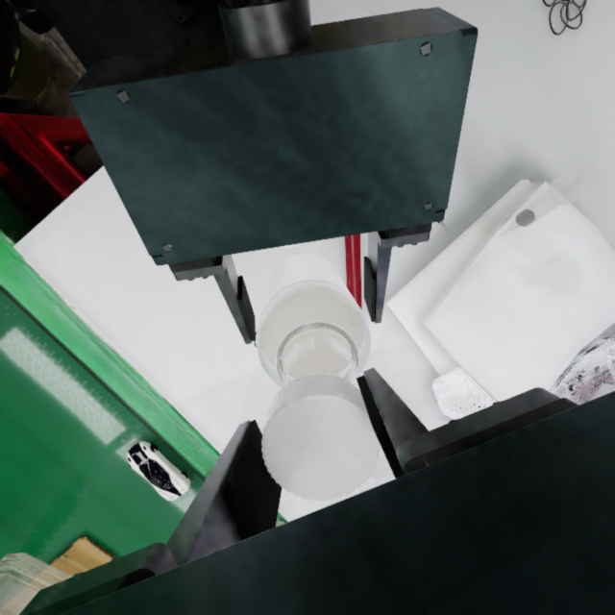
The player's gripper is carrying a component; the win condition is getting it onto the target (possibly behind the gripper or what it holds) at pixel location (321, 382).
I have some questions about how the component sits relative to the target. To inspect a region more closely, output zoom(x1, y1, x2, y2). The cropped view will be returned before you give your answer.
zoom(240, 280, 460, 500)
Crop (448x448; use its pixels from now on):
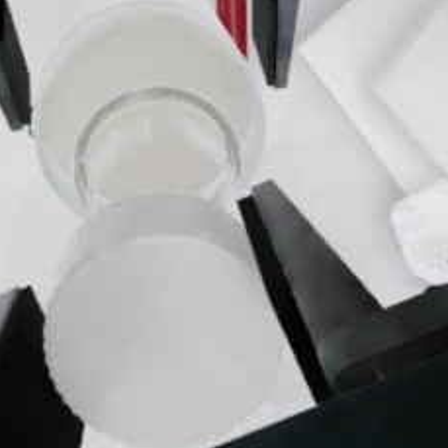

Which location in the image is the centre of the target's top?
(164,208)

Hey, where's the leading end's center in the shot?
(161,290)

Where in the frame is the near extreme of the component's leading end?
(144,188)

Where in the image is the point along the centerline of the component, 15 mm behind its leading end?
(163,332)

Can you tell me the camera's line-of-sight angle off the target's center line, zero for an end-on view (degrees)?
27°

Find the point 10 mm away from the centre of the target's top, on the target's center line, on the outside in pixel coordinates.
(168,231)

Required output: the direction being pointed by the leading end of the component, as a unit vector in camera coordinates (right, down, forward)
[0.00, -0.16, 0.99]

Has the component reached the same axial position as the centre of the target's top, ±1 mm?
No

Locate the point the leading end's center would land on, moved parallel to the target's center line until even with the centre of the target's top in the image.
(150,217)

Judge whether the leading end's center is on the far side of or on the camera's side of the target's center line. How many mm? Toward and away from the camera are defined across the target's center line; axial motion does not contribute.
Far side, 1.4 mm

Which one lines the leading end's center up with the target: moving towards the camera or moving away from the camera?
Towards

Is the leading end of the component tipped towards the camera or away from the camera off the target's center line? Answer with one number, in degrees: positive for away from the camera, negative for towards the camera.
7

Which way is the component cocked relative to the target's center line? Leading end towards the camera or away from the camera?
Away

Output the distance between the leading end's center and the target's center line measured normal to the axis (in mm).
3.5 mm
